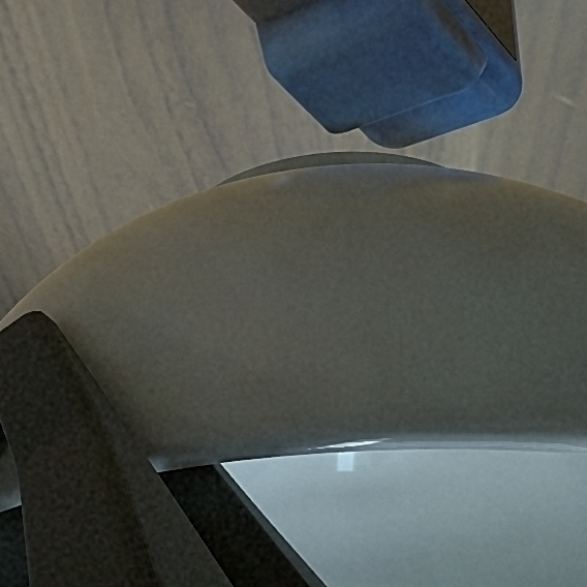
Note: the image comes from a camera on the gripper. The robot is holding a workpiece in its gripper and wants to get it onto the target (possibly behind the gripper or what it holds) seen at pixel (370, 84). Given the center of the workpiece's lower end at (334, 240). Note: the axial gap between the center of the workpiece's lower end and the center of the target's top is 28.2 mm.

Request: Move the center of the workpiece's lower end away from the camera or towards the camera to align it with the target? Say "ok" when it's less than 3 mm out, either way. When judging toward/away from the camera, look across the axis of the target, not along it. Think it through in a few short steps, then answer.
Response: Leading end at (334, 240), target at (370, 84)
Gap along the axis ≈ 28.2 mm
Pushed straight on, it lands at (337, 115)
Its miss has a component of 31.9 px away from the camera
Scale that way ≈ 3.47 px/mm
Offset = 31.9 / 3.47 = 9.2 mm
So: Towards
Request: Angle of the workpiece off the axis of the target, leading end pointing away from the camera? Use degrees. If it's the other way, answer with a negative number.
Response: -4
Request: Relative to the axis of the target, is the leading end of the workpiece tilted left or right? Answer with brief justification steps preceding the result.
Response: Leading end at (334, 240)
50 mm back along its center line: (364, 531)
If it were straight, that would be at (325, 521)
The difference has a component of 39.2 px right
At about 6.88 px/mm, that's 39.2 / 6.88 = 5.7 mm
Its rear end leans asin(5.7 / 50) = 7° that way, so its leading end points left
So: Left
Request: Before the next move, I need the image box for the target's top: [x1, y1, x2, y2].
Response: [267, 19, 475, 141]
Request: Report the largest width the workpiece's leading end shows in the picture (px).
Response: 323
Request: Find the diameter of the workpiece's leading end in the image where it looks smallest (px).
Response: 161
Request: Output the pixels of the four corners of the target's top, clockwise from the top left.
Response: (267, 77), (412, 19), (475, 91), (332, 141)
